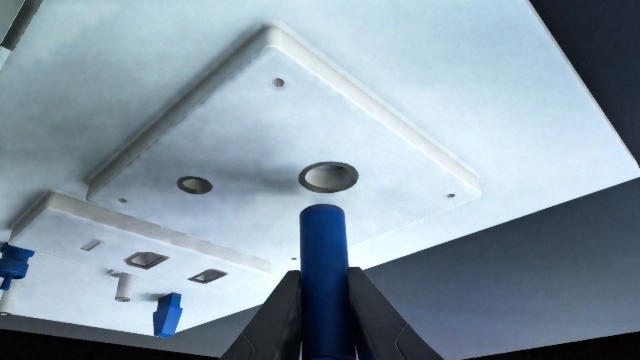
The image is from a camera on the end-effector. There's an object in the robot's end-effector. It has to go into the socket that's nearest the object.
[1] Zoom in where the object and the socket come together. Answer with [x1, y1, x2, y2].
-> [130, 60, 430, 360]
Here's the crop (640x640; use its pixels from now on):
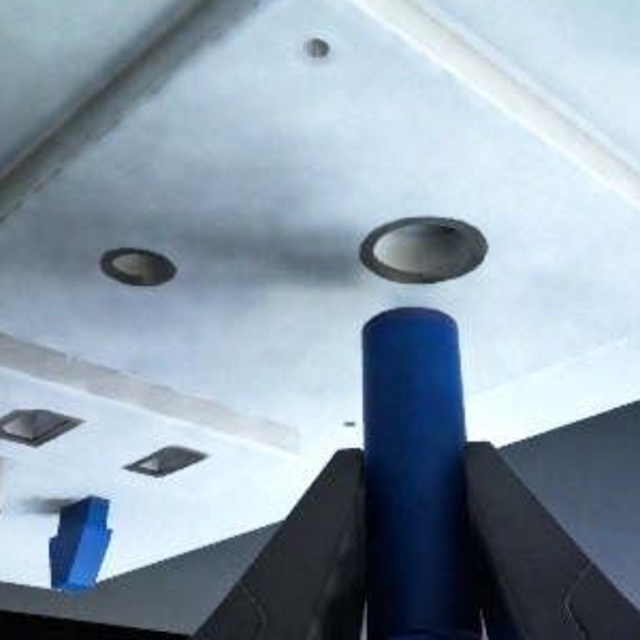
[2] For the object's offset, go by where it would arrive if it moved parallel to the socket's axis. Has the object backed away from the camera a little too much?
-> Yes
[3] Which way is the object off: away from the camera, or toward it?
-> away
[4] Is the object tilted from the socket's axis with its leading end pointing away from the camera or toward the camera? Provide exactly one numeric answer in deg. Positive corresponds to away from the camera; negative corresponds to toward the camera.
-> 1
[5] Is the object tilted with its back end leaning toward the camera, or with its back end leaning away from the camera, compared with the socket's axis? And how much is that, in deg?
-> toward, 1°
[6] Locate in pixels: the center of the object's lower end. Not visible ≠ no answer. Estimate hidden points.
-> [409, 328]
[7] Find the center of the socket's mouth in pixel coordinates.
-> [423, 251]
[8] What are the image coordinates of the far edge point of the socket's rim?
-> [424, 277]
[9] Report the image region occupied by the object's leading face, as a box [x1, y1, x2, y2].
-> [361, 304, 457, 350]
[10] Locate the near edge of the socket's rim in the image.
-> [422, 224]
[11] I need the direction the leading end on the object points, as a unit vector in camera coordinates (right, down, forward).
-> [-0.04, -0.84, 0.53]
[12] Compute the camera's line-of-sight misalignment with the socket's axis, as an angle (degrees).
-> 59°
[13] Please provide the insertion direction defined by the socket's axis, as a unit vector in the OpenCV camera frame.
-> [-0.03, -0.85, 0.52]
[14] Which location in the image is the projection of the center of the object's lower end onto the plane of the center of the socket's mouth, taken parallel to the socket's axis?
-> [407, 261]
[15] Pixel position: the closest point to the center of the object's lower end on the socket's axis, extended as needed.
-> [426, 319]
